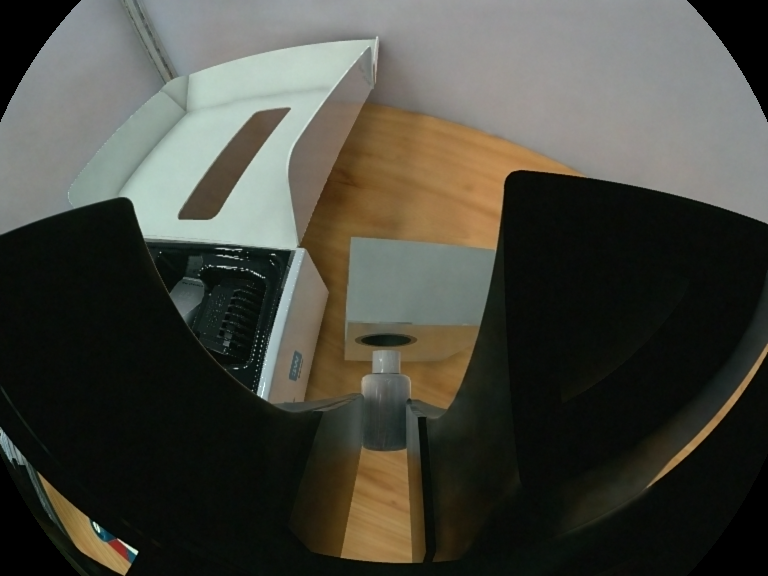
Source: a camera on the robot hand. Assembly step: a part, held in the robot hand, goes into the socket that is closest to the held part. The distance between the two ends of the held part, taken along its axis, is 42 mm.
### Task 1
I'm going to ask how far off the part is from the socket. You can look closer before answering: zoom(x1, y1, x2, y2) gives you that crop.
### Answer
zoom(270, 310, 470, 510)
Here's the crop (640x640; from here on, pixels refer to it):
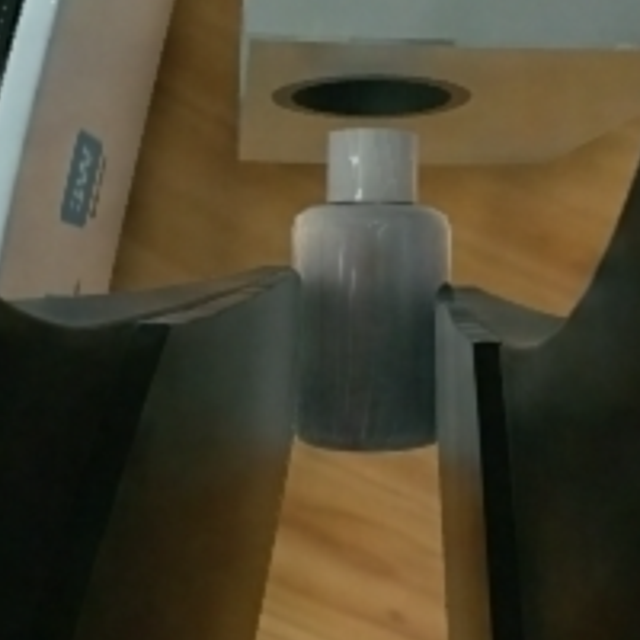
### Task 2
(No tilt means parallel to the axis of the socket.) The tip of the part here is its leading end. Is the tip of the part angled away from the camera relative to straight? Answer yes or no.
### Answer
no
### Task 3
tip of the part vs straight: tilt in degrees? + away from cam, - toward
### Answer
-3.7°
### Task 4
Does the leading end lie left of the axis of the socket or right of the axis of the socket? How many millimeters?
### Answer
0.0 mm
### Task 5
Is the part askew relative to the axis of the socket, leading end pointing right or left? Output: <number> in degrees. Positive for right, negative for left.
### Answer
0.8
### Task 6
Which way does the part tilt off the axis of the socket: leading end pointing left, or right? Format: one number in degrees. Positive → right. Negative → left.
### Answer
0.8
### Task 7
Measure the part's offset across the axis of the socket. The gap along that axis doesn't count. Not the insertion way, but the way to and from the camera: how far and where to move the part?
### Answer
4.0 mm farther from the camera
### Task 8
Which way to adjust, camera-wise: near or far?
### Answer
Far.
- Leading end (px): x=372, y=133
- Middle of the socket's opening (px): x=371, y=99
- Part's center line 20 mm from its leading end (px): x=371, y=283
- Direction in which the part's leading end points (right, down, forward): [0.01, -0.94, 0.34]
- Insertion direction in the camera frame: [-0.01, -0.92, 0.40]
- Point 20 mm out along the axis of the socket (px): x=373, y=242
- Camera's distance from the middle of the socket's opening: 12.9 cm
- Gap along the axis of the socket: 5.7 mm
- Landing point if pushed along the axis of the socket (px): x=372, y=92
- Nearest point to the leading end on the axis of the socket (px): x=372, y=139
